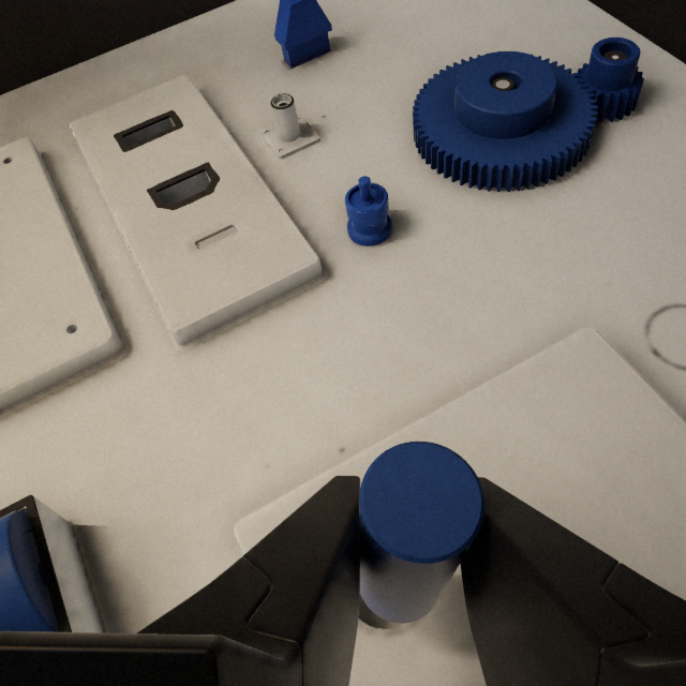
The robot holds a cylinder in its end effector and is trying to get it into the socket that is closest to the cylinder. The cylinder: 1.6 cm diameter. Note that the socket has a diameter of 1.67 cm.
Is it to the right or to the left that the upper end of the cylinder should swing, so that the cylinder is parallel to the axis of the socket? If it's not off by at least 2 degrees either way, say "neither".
Left
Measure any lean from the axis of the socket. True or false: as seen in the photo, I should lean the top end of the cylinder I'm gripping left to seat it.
True
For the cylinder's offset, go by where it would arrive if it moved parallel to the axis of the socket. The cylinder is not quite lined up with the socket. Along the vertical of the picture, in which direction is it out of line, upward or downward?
Downward
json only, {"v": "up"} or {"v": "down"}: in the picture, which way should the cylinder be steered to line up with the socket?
{"v": "up"}
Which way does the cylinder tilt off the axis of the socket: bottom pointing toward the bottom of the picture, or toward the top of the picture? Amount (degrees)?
Up, 3 degrees
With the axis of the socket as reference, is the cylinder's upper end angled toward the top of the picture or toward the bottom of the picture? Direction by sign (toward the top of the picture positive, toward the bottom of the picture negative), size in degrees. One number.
-3
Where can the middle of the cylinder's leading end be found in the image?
[399, 578]
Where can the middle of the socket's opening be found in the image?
[384, 587]
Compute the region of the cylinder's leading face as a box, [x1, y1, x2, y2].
[357, 536, 441, 623]
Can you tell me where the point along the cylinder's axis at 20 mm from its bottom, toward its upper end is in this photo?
[406, 553]
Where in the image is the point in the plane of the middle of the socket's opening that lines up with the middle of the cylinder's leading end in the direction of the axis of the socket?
[403, 602]
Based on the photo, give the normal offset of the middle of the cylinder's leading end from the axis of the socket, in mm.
5 mm
